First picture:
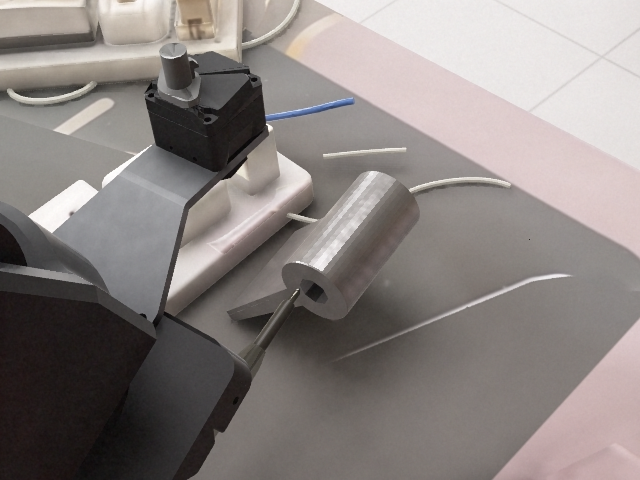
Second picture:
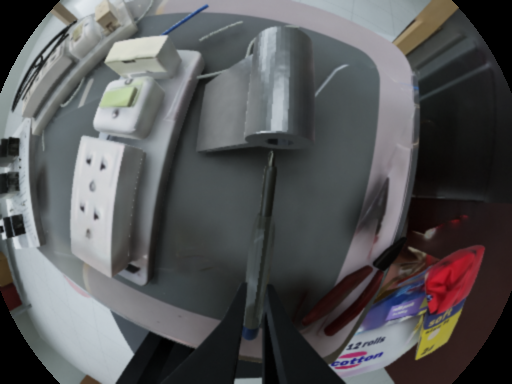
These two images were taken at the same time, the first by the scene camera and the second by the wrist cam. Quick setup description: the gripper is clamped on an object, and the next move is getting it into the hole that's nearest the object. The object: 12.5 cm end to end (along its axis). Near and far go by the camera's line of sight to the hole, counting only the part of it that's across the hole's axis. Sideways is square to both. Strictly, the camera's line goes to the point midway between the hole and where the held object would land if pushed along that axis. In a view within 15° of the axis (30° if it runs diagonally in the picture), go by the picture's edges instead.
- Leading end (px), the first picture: [300, 286]
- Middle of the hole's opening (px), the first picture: [313, 291]
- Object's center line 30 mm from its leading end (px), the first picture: [258, 348]
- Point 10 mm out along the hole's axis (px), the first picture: [299, 309]
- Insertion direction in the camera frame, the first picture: [0.55, -0.66, 0.51]
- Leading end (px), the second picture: [273, 147]
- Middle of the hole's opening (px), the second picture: [279, 142]
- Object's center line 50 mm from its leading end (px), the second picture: [260, 252]
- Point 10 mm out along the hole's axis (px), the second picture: [277, 163]
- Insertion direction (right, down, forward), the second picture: [0.08, -1.00, -0.05]
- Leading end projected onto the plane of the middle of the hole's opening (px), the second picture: [273, 138]
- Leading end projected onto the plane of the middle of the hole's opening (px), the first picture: [306, 280]
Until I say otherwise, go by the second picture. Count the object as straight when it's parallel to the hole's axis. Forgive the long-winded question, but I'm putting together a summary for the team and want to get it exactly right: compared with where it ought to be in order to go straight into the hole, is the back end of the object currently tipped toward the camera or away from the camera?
Away
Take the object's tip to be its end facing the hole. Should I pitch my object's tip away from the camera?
Yes.
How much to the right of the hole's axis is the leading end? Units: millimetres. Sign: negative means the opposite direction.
-2.5
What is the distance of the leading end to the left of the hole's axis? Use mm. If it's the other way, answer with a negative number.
2.5
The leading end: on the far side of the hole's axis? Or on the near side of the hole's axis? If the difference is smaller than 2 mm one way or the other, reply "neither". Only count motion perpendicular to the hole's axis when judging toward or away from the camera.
Near side
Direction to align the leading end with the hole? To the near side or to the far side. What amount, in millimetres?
Far side, 5.6 mm
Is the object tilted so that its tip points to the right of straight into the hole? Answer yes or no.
yes
